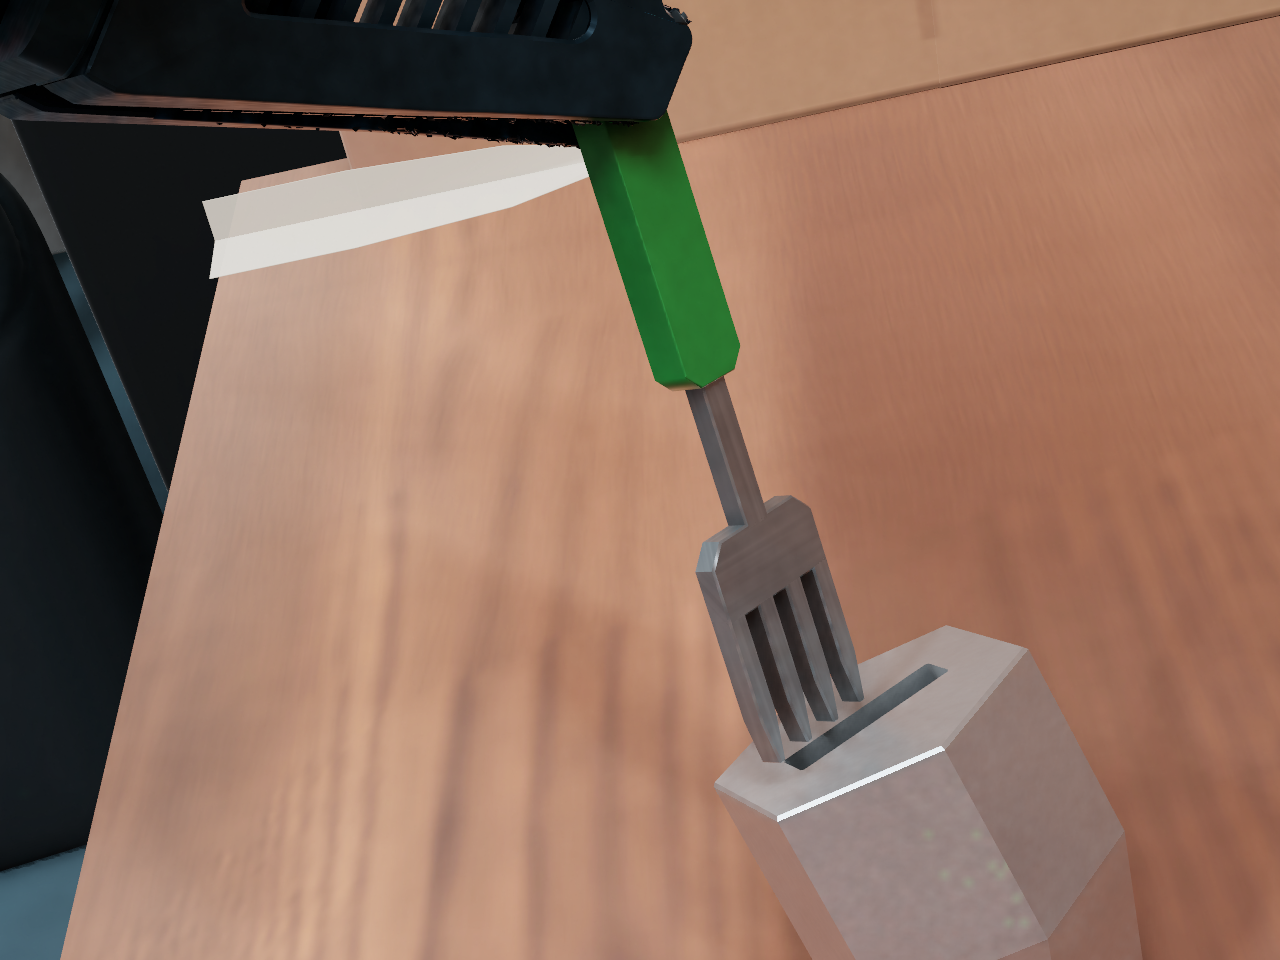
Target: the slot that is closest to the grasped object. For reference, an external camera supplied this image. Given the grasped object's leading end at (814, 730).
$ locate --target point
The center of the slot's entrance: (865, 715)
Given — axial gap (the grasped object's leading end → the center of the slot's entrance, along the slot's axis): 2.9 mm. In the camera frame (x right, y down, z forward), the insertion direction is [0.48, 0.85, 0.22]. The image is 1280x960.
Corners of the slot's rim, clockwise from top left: (782, 761), (927, 662), (949, 670), (802, 771)
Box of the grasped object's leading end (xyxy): [760, 697, 866, 764]
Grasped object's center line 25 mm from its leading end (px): (762, 565)
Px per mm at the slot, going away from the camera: 2.5
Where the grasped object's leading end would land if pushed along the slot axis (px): (824, 747)
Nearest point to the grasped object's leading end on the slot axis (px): (856, 698)

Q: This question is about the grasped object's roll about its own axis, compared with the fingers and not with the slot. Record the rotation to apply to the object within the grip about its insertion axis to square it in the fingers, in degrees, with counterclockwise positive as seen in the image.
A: -20.3°

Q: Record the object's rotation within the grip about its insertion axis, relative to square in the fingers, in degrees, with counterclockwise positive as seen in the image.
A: +20.3°

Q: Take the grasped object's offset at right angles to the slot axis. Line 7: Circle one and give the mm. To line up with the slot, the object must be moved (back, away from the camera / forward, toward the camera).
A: Back, away from the camera, 3.1 mm

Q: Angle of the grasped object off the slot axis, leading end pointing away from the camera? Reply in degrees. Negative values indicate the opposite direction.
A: 1.2

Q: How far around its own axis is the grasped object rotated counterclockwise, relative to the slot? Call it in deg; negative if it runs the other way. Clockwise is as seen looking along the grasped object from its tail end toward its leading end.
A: 26.9

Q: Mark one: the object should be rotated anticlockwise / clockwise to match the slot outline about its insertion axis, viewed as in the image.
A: clockwise

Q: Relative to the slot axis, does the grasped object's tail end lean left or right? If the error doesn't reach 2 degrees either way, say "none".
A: Right

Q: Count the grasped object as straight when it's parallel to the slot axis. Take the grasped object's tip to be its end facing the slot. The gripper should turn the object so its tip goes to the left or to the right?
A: So the tip goes to the right.
